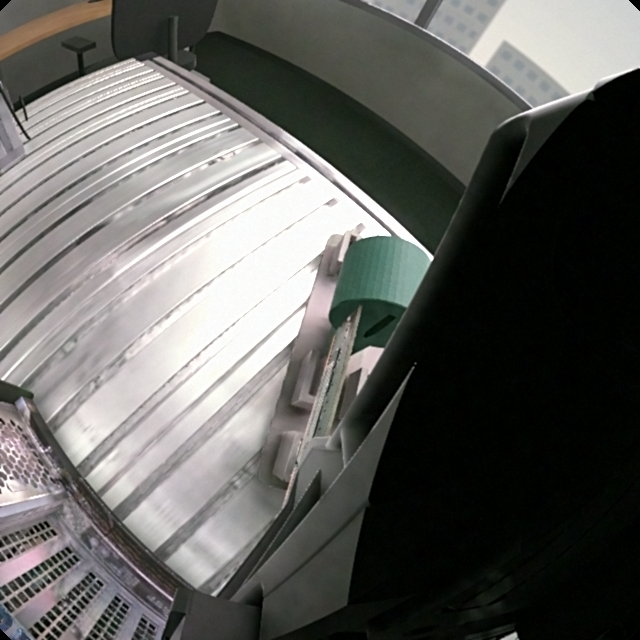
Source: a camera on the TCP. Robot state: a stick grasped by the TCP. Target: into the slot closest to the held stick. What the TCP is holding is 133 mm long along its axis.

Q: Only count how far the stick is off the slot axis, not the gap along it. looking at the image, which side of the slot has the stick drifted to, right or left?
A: left
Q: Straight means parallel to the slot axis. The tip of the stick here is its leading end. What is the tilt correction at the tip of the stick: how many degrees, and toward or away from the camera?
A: 6° toward the camera
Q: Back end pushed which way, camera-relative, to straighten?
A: Away from the camera.
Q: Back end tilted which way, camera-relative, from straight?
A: Toward the camera.
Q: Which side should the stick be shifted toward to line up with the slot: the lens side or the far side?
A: the far side
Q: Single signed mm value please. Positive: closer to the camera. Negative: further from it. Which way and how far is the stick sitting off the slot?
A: 6.2
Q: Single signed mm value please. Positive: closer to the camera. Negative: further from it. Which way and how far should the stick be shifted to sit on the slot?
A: -6.2
